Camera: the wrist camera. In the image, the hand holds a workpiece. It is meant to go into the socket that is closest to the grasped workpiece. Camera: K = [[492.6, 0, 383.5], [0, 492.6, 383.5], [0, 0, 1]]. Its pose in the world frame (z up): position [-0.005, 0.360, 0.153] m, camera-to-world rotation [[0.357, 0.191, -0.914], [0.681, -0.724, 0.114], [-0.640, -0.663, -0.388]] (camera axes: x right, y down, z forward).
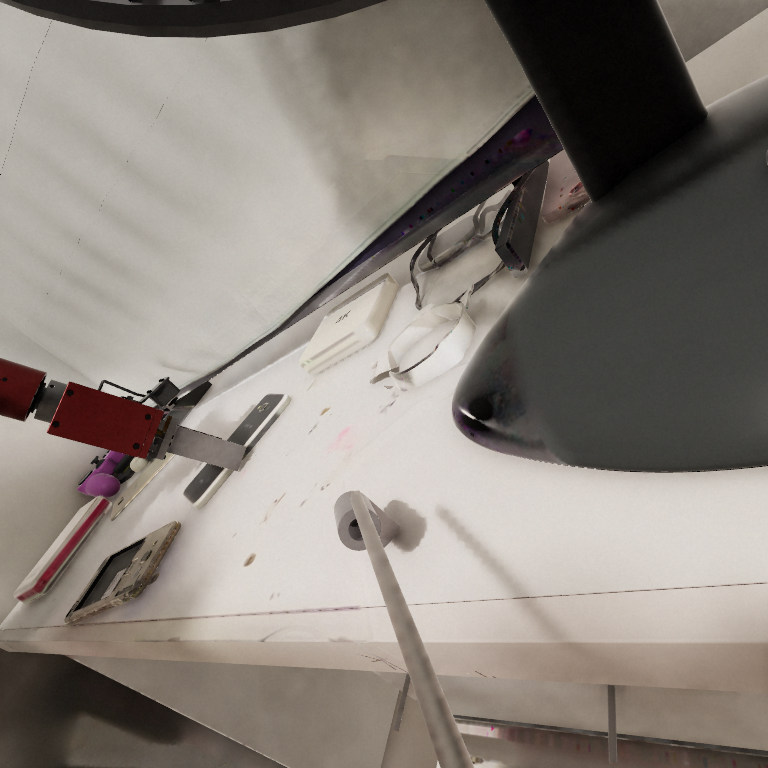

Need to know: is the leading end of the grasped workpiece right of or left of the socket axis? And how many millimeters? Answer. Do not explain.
left, 4 mm

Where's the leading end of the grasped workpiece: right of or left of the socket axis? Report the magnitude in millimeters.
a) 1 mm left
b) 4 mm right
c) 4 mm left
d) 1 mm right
c

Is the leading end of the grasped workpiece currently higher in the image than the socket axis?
yes

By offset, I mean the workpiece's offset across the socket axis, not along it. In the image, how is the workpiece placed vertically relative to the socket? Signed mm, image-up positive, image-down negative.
+19 mm

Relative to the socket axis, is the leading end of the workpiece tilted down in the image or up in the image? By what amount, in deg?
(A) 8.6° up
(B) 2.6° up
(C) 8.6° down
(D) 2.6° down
A

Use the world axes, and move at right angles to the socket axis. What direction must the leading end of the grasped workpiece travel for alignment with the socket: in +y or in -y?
-y

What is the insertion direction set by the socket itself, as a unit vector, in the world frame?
[-0.95, 0.00, -0.30]

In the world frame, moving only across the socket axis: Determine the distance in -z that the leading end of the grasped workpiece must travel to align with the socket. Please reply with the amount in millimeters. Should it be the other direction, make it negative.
15

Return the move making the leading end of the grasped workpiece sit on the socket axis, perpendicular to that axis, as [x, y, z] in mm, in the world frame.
[4.6, -10.9, -14.7]

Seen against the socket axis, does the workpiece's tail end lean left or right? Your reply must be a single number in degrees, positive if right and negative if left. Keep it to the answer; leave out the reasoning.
2.5

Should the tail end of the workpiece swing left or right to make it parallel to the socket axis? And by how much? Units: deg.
left, 2.5°
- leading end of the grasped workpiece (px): (353, 491)
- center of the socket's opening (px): (359, 529)
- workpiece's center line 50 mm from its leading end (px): (375, 549)
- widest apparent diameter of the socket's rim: 23 px
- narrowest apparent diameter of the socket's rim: 22 px
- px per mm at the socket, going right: 2.4
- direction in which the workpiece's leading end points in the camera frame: [-0.19, -0.13, 0.97]
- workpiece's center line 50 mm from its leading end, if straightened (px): (368, 525)
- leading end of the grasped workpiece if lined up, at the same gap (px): (362, 538)
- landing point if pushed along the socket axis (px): (351, 485)
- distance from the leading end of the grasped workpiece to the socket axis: 19 mm
